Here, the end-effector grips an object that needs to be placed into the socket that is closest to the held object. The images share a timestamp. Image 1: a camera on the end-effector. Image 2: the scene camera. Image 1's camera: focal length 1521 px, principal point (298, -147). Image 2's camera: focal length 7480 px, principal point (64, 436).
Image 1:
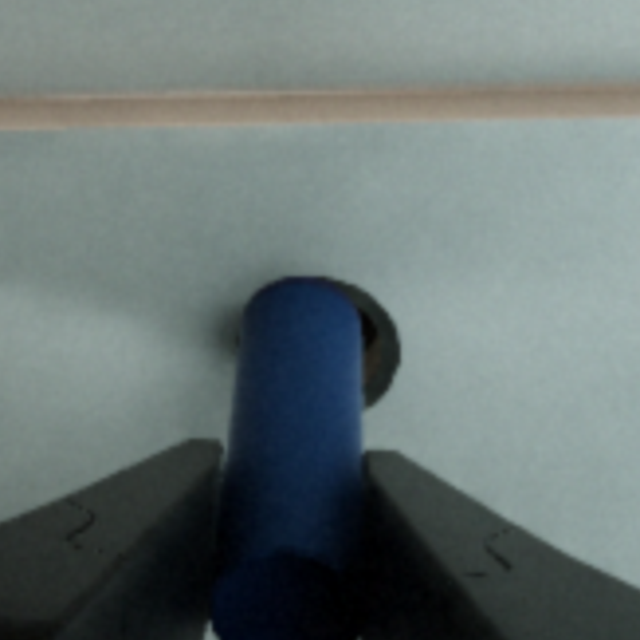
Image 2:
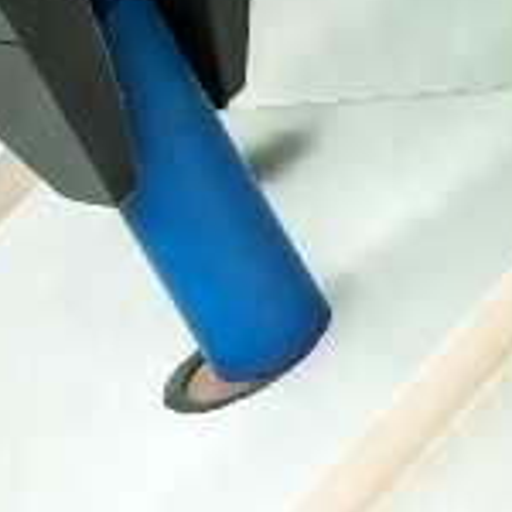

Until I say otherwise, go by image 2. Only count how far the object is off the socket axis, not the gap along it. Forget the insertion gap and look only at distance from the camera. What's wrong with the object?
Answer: Too close to the camera.
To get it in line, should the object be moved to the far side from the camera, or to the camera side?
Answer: To the far side from the camera, 2 mm.
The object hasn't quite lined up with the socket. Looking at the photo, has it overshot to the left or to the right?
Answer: It has overshot to the right.
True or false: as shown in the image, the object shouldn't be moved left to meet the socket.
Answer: False
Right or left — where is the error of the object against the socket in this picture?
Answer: Right
